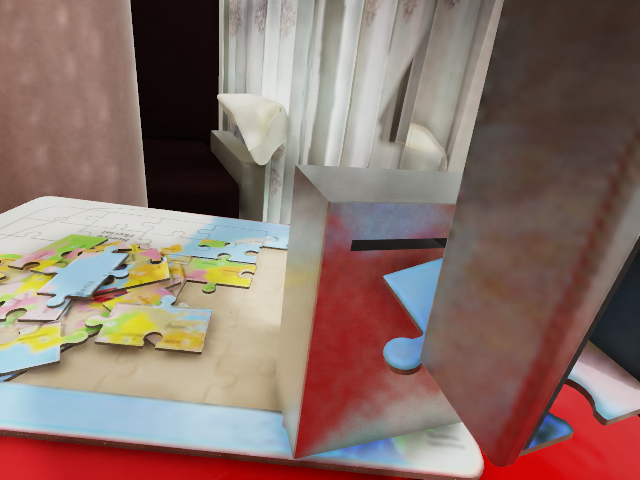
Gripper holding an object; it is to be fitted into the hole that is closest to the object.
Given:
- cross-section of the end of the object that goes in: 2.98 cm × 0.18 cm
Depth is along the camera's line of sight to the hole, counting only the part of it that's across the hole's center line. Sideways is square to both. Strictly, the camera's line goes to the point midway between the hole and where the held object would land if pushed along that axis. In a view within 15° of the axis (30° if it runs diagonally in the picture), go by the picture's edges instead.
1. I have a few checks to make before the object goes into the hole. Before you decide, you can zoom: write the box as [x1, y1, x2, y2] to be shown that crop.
[250, 90, 640, 480]
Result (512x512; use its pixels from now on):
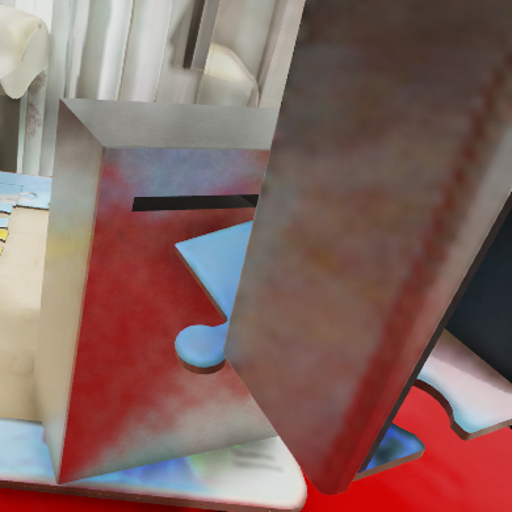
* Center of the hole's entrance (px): [198, 202]
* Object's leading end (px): [238, 225]
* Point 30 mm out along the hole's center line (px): [286, 283]
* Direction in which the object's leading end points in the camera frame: [-0.23, -0.49, 0.84]
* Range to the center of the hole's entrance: 10.5 cm
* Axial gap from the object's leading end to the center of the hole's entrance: 7.4 mm
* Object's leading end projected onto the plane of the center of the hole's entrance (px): [219, 209]
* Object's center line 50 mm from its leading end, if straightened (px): [467, 426]
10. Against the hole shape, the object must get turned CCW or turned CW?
CW
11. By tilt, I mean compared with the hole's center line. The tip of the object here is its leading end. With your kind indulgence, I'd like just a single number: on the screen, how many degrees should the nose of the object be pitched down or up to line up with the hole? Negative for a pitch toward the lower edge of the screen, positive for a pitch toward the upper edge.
-5°
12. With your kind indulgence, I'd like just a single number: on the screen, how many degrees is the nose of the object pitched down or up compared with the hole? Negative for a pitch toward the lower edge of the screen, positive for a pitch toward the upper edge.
+5°
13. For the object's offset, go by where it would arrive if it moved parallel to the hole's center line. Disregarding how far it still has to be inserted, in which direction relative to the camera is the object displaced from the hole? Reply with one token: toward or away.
away
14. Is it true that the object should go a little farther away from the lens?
No
